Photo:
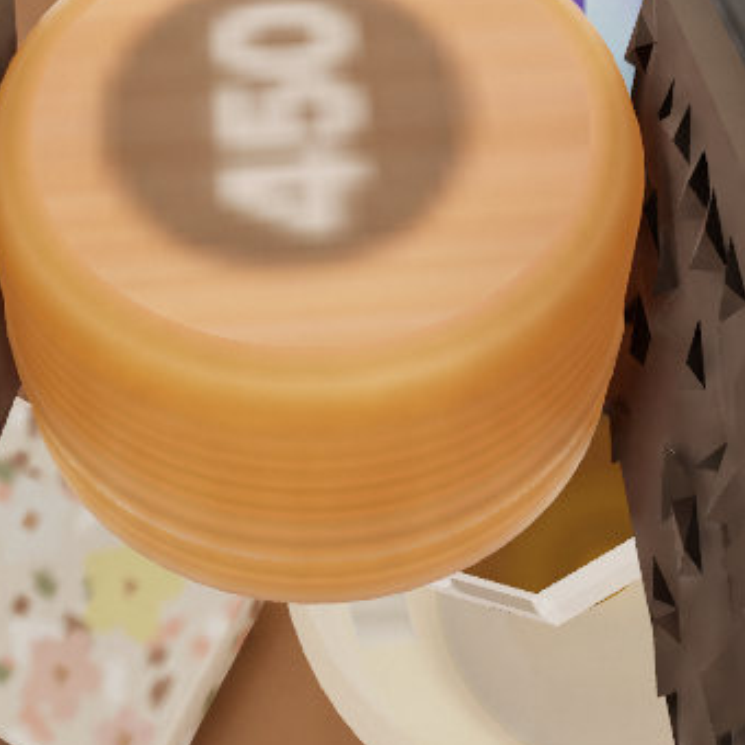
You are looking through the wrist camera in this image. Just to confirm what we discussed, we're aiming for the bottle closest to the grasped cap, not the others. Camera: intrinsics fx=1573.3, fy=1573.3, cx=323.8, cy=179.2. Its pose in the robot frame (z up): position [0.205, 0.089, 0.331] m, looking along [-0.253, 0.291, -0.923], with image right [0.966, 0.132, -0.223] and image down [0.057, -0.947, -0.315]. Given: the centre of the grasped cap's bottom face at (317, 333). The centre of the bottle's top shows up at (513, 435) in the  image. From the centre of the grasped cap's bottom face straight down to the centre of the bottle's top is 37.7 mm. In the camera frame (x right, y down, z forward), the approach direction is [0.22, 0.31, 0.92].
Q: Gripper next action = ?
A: Swing the grasped cap's top 11° left and 19° down in the image, pivoting on its bottom. Move the grasped cap 7 mm right. Then slide it straight on.
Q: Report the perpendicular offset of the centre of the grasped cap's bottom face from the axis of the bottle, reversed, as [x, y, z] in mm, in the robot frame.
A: [6.5, 1.2, 0.0]
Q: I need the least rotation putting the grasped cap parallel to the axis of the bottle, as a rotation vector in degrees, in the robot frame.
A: [21, -9, 0]
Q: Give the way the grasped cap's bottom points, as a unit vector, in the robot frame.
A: [-0.15, -0.36, -0.92]
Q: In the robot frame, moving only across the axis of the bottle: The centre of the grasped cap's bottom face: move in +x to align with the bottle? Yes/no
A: Yes
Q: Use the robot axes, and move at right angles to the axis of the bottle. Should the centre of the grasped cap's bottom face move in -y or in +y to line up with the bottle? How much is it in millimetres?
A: +y, 1 mm
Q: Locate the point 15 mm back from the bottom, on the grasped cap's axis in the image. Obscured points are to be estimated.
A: (312, 162)
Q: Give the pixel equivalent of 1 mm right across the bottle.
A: 13.1
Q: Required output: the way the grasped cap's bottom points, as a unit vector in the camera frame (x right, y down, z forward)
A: [0.01, 0.62, 0.79]
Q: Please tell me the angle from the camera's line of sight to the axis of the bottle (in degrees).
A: 11°
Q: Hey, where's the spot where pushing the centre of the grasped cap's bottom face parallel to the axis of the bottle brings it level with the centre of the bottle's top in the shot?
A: (428, 442)
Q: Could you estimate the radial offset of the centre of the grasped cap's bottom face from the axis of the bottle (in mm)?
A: 7 mm
